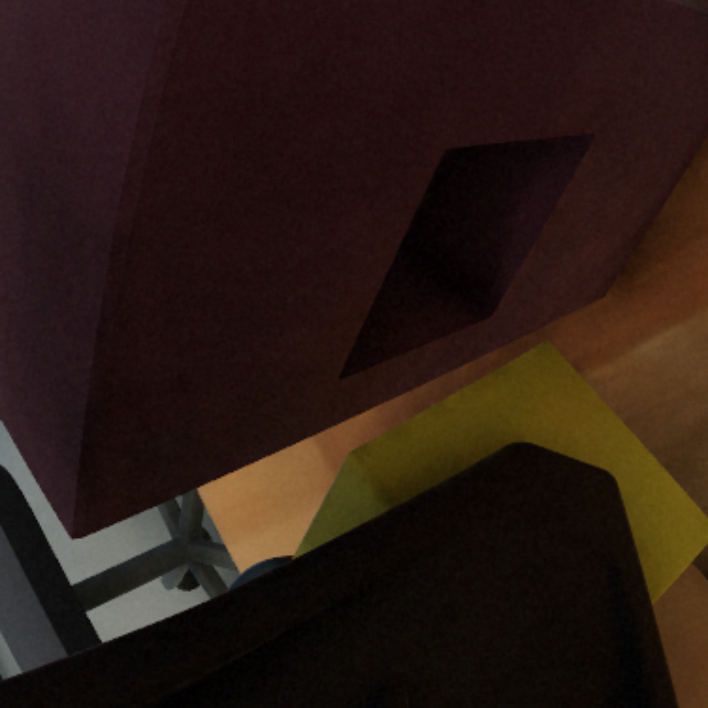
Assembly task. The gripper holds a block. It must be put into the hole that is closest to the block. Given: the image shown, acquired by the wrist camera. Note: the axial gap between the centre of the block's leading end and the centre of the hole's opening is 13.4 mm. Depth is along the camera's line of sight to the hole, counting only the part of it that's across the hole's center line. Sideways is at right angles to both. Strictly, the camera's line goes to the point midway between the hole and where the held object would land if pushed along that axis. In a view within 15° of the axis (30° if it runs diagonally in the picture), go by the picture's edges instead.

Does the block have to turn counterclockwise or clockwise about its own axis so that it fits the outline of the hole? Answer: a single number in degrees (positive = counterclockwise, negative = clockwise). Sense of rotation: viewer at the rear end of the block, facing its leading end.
-9
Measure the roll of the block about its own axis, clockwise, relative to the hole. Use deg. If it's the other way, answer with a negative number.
-9
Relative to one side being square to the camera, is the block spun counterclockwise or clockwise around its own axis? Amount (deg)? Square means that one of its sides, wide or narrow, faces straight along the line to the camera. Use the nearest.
34 degrees clockwise
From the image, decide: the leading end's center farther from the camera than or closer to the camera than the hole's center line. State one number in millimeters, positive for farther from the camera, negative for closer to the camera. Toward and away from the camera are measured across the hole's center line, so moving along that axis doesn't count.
-2.6
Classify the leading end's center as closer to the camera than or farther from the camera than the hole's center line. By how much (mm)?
2.6 mm closer
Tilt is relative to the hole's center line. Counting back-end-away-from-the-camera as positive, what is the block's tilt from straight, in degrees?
2 degrees
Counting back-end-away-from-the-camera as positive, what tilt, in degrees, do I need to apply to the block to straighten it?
-2 degrees
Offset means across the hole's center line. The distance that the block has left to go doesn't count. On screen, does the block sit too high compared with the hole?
No
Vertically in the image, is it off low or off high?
Low
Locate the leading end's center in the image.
(411, 460)
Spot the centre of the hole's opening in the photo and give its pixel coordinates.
(473, 251)
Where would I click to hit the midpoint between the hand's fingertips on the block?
(476, 542)
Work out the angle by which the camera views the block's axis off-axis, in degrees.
78
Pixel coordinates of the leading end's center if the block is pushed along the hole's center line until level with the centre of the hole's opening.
(336, 380)
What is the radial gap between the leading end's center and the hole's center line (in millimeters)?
22.8
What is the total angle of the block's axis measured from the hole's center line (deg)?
5
